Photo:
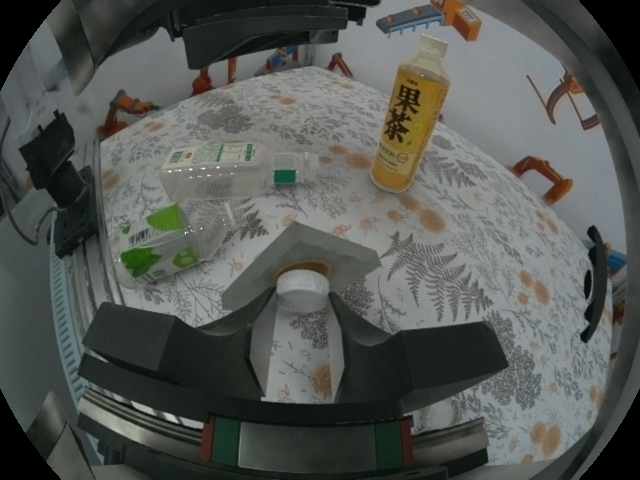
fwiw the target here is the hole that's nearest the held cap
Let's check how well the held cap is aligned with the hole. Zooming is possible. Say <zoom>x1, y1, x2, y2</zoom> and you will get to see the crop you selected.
<zoom>250, 220, 350, 320</zoom>
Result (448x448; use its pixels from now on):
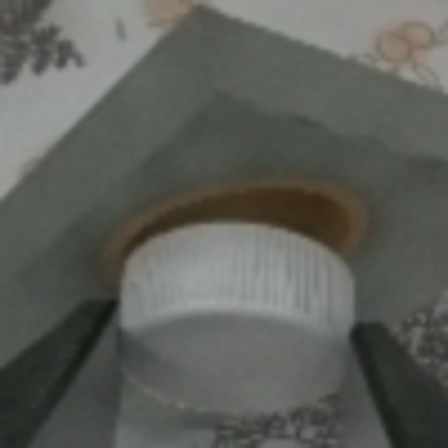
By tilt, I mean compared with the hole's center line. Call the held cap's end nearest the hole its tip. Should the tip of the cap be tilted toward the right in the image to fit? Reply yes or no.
no
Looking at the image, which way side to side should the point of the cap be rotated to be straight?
Left
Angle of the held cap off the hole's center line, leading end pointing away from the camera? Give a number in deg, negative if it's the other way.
8
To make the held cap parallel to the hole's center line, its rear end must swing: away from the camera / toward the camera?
Away
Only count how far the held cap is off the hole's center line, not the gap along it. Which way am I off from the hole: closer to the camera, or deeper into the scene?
Deeper into the scene.
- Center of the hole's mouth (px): [236, 248]
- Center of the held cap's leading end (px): [238, 287]
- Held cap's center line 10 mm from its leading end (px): [234, 349]
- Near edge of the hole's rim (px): [225, 193]
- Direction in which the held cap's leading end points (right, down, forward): [0.01, -0.75, 0.67]
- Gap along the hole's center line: 4.5 mm
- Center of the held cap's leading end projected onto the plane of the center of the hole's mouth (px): [232, 259]
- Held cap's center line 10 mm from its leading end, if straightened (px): [251, 351]
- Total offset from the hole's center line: 3.2 mm
